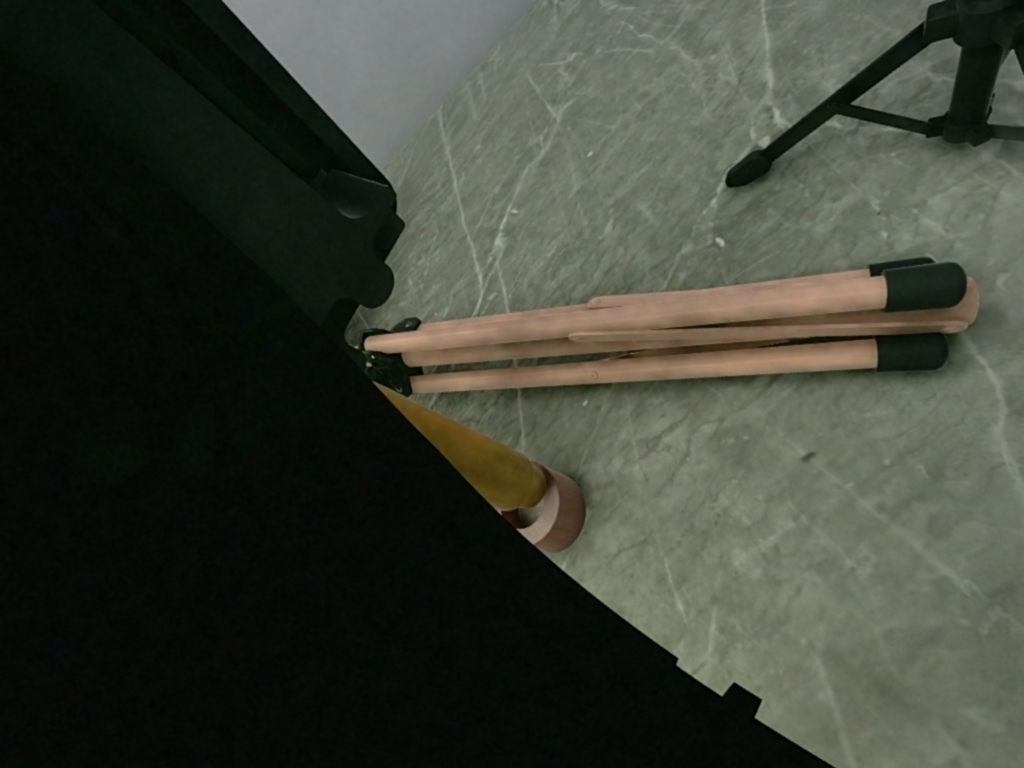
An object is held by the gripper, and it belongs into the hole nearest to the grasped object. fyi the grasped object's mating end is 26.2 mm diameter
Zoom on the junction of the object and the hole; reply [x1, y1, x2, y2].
[400, 370, 600, 570]
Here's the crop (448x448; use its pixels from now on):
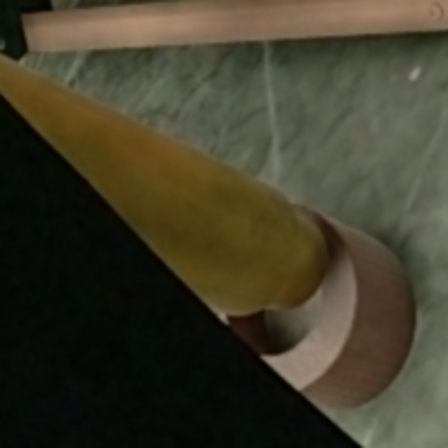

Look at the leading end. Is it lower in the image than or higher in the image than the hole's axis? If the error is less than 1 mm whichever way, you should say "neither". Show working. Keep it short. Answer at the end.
Leading end at [287, 262], hole at [271, 297]
Gap along the axis ≈ 2.7 mm
Pushed straight in, it lands at [292, 264]
Its miss has a component of 38.6 px up in the image
Scale that way ≈ 4.1 px/mm
Offset = 38.6 / 4.1 = 9.4 mm
=> higher

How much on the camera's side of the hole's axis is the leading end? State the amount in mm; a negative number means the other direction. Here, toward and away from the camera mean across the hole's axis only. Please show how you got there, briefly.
Leading end at [287, 262], hole at [271, 297]
Gap along the axis ≈ 2.7 mm
Pushed straight in, it lands at [292, 264]
Its miss has a component of 9.6 px closer to the camera
Scale that way ≈ 3.37 px/mm
Offset = 9.6 / 3.37 = 2.8 mm
=> +2.8

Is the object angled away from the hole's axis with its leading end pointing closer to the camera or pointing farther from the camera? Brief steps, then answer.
If it were straight, the object would be seen about 33° from end-on
It's seen about 31° from end-on
Its rear end leans 33 - 31 = 2° closer to the camera, so its leading end points farther from the camera
=> farther

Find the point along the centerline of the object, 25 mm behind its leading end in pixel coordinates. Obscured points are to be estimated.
[234, 243]

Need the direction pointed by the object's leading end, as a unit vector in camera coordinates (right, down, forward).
[0.51, 0.34, 0.79]
